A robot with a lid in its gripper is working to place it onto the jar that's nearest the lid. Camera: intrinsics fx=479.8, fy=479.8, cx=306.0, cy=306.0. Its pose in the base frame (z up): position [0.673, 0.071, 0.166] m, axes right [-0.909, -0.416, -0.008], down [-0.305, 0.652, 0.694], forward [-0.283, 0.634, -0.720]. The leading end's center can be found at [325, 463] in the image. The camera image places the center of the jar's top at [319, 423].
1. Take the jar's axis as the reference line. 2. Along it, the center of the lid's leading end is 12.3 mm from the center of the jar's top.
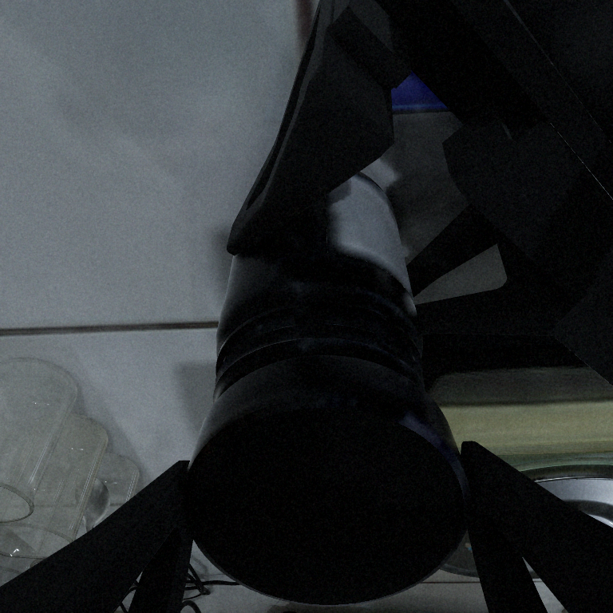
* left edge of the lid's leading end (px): [197, 464]
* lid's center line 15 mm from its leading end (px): [326, 511]
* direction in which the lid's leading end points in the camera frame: [0.02, -0.43, 0.90]
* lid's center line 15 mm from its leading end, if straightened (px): [326, 523]
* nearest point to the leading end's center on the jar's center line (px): [320, 465]
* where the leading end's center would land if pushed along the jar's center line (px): [324, 421]

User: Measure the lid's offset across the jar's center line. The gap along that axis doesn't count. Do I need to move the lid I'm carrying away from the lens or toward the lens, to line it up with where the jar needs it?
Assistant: I need to move it away from the lens.

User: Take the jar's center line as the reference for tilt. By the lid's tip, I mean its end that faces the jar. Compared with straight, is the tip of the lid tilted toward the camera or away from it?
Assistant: The tip is tilted 18.7° away from the camera.

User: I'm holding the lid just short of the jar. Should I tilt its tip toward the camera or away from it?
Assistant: Toward the camera.

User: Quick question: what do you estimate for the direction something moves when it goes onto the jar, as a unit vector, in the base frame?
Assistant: [0.00, 0.00, -1.00]

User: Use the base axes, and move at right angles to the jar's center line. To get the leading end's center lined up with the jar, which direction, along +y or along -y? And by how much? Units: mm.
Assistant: +y, 1.3 mm

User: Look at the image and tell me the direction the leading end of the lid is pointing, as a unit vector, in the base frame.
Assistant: [-0.15, 0.28, -0.95]

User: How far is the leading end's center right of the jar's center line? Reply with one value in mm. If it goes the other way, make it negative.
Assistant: 1.2
